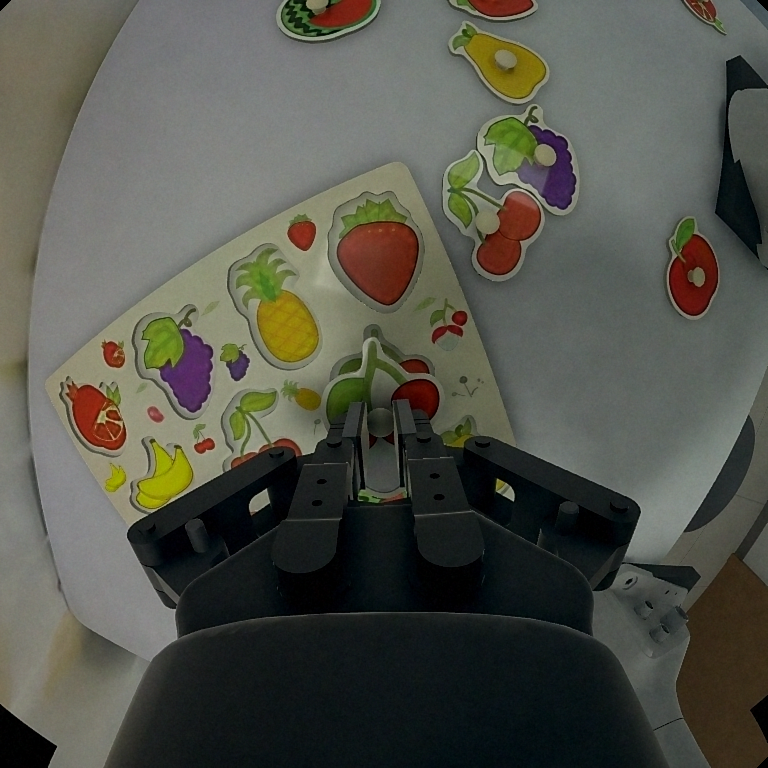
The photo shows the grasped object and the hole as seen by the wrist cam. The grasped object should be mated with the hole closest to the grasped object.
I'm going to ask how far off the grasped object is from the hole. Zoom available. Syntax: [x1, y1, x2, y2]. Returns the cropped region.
[270, 290, 510, 530]
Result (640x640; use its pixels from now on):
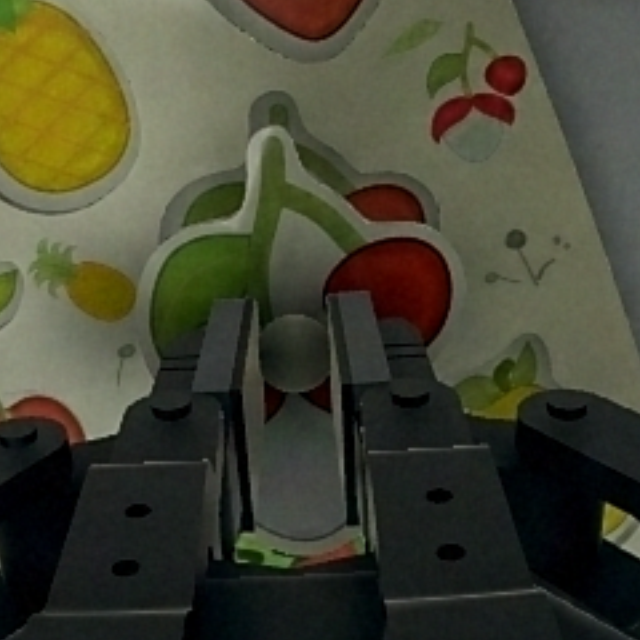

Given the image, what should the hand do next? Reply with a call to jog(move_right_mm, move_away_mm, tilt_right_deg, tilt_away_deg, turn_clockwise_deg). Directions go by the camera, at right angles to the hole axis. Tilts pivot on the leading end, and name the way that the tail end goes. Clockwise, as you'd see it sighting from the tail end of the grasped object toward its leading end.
jog(0.2, -0.7, 0, 6, 0)

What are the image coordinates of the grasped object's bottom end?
(287, 351)

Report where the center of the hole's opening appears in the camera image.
(289, 285)

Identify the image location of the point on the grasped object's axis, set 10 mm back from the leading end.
(286, 369)

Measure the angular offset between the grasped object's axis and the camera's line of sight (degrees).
17 degrees

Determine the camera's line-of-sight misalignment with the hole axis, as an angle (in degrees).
19 degrees

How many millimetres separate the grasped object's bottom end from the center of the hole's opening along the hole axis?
33 mm
